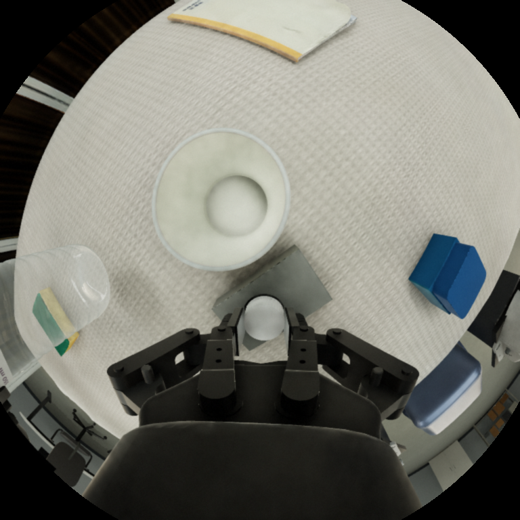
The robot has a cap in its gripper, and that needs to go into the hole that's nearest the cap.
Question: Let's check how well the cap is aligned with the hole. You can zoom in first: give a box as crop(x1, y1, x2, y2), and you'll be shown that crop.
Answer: crop(210, 260, 310, 360)
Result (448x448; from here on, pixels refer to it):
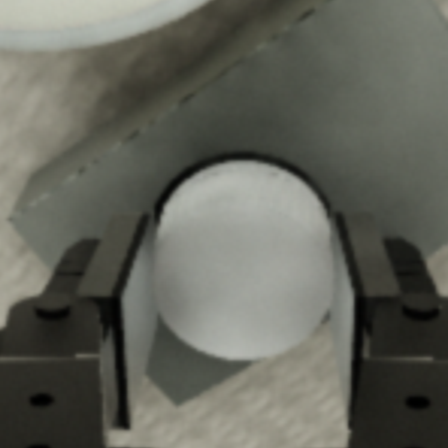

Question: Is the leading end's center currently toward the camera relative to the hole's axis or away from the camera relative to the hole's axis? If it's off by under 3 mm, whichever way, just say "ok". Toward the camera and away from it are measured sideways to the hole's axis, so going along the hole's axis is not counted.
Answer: ok
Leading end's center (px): (244, 240)
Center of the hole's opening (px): (242, 238)
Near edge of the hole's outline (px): (242, 151)
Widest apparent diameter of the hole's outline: 186 px
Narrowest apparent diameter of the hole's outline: 164 px
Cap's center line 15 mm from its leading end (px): (242, 278)
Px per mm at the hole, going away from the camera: 4.7
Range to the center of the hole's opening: 17.2 cm
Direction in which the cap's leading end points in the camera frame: [0.04, -0.19, 0.98]
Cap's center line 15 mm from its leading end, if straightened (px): (244, 280)
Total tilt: 2°
